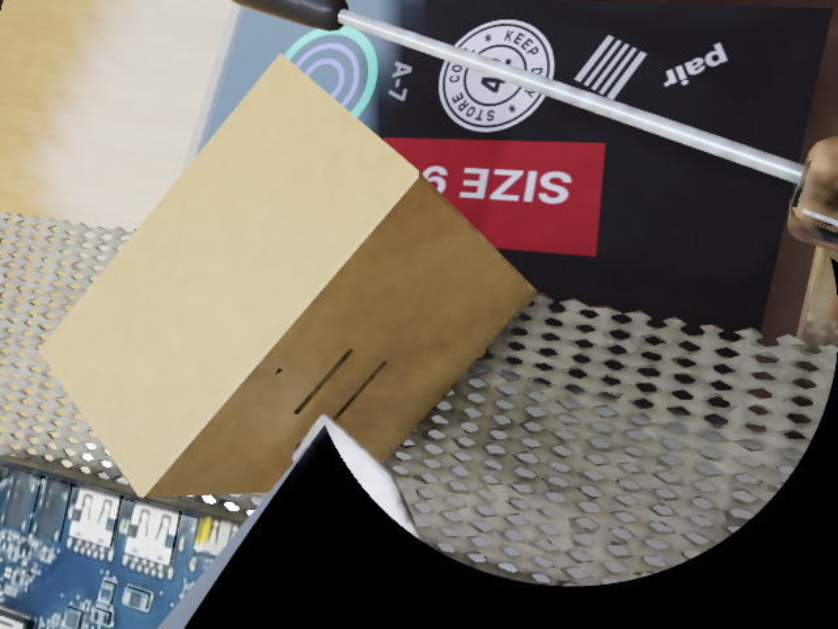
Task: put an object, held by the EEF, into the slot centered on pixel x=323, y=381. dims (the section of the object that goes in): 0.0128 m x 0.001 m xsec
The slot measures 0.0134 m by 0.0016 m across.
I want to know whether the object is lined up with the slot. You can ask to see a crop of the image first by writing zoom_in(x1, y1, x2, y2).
zoom_in(150, 270, 390, 510)
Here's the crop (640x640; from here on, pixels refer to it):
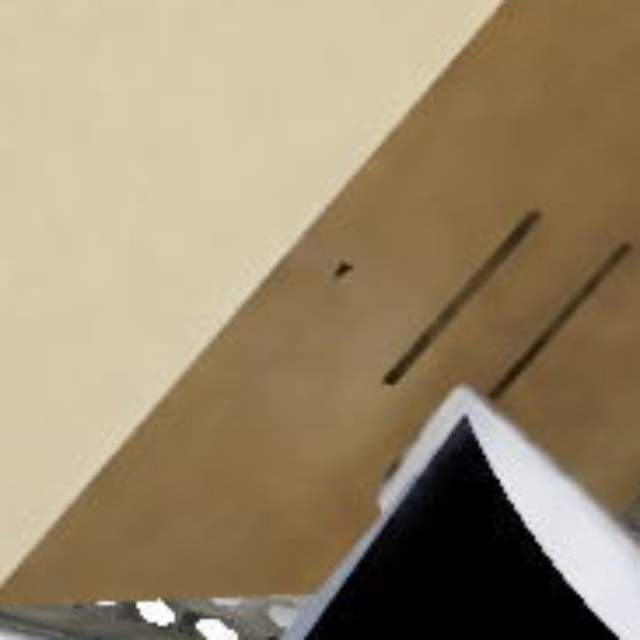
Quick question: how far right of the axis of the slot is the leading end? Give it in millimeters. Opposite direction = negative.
-7.2
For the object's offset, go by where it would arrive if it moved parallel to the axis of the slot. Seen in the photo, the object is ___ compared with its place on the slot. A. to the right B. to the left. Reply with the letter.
B
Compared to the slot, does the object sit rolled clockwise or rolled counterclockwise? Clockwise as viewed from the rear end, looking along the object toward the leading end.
Counterclockwise
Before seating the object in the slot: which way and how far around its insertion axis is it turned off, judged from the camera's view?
counterclockwise 14°
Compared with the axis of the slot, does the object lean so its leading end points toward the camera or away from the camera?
Away
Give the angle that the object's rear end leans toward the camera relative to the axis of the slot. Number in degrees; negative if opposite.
8
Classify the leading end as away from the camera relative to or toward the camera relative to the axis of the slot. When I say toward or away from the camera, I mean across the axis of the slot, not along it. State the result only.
Away
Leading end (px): [412, 433]
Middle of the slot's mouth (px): [462, 298]
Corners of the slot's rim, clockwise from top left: [531, 209], [544, 213], [394, 385], [379, 383]
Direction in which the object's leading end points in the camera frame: [-0.63, -0.58, 0.52]
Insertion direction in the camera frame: [-0.66, -0.64, 0.40]
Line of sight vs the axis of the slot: 65 degrees
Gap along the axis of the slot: 1.3 mm
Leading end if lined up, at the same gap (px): [476, 314]
